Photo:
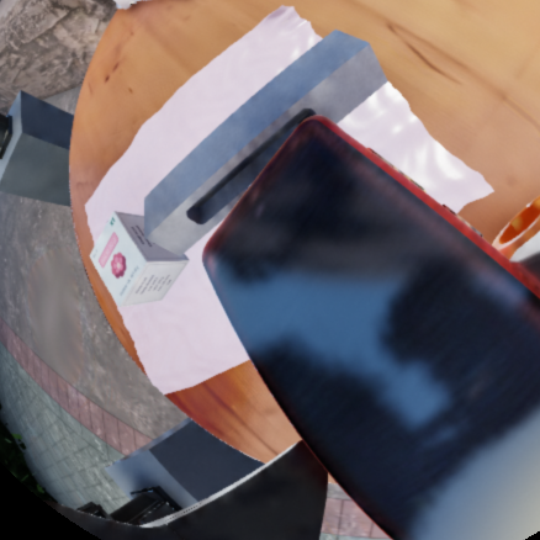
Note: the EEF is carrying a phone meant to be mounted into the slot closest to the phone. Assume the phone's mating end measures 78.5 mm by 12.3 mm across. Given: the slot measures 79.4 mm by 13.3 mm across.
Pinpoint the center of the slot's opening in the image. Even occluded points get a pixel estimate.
(250, 169)
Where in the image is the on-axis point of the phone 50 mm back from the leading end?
(328, 283)
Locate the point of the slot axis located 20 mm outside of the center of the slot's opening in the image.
(262, 197)
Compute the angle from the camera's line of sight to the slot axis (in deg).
37.9°
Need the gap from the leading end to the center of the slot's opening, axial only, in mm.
20 mm
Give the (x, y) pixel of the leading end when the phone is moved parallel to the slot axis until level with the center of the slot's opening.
(244, 161)
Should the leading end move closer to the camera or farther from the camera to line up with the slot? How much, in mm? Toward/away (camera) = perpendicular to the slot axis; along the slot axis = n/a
farther, 6 mm
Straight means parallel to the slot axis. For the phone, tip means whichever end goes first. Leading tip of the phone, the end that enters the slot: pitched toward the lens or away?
Toward the lens
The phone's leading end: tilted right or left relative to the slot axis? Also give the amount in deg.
left, 8.2°
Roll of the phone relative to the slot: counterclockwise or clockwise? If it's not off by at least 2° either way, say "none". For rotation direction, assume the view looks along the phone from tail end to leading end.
counterclockwise
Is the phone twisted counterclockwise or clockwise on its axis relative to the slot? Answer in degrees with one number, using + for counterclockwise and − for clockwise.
9.0
